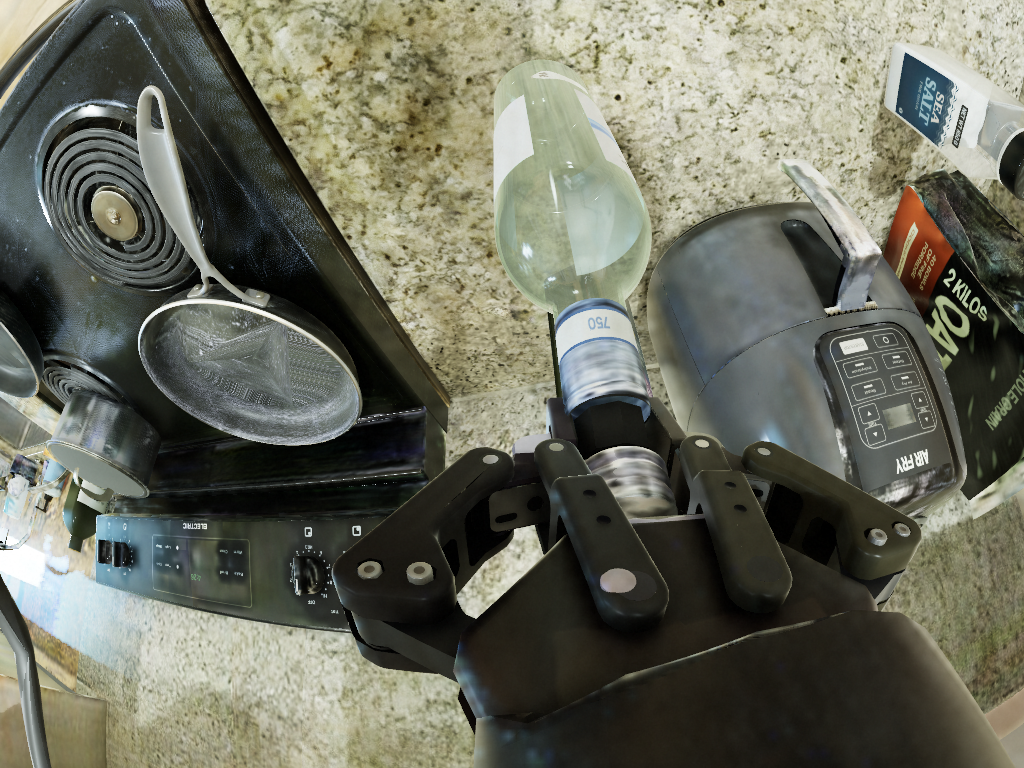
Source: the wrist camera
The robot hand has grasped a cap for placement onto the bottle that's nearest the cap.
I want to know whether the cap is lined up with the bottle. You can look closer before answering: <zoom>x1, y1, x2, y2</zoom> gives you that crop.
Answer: <zoom>520, 420, 670, 570</zoom>
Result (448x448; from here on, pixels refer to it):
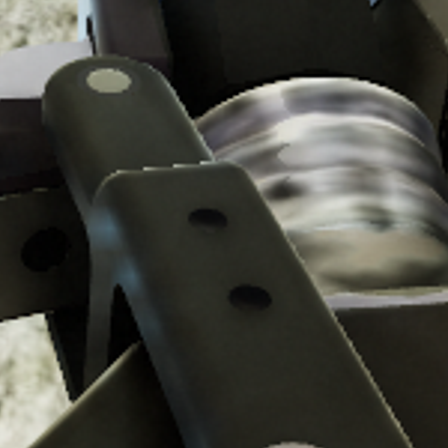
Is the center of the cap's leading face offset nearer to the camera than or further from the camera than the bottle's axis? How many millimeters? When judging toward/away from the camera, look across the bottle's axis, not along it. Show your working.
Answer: Leading end at [298, 170], bottle at [285, 119]
Gap along the axis ≈ 6.6 mm
Pushed straight on, it lands at [289, 112]
Its miss has a component of 6.4 px nearer to the camera
Scale that way ≈ 3.77 px/mm
Offset = 6.4 / 3.77 = 1.7 mm
Answer: nearer, 1.7 mm
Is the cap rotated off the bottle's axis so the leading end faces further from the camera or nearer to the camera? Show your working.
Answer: If it were straight, the cap would be seen about 68° from end-on
It's seen about 52° from end-on
Its tail end leans 68 - 52 = 16° nearer to the camera, so its leading end points further from the camera
Answer: further
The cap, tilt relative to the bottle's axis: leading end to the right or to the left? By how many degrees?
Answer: left, 1°
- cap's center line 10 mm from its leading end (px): [311, 247]
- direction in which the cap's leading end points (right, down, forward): [0.02, -0.64, 0.77]
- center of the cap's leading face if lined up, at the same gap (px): [294, 176]
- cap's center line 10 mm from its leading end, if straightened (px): [311, 260]
